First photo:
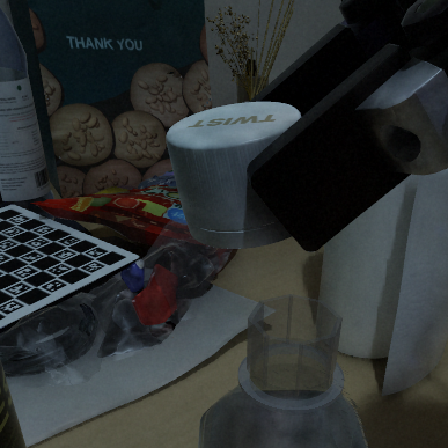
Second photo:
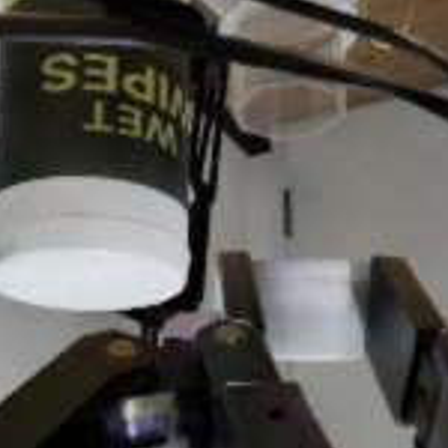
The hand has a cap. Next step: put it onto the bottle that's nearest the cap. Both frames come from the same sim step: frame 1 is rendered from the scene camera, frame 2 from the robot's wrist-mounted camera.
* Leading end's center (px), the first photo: (255, 214)
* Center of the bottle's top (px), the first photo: (295, 318)
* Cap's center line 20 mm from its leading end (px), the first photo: (235, 129)
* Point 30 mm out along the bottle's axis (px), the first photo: (304, 217)
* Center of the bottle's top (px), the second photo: (289, 112)
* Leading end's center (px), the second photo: (300, 264)
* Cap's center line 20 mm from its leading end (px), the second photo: (299, 349)
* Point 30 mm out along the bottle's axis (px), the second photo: (292, 236)
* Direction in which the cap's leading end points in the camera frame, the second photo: [0.01, -1.00, -0.01]
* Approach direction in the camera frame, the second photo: [0.01, -0.97, 0.23]
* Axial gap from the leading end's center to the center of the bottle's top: 32.3 mm
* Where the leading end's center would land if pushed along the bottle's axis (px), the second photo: (297, 139)
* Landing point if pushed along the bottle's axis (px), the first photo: (252, 328)
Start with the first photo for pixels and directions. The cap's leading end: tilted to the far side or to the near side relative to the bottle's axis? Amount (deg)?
Far side, 3°
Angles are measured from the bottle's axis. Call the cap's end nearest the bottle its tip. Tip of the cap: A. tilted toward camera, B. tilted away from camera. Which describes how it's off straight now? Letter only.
B
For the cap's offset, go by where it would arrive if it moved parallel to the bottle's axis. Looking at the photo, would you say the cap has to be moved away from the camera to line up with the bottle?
Yes
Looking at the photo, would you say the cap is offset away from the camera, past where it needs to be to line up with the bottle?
No
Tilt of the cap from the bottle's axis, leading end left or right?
Right
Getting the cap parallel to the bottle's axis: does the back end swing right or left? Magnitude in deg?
Right, 13°
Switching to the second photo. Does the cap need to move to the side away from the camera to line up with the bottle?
No
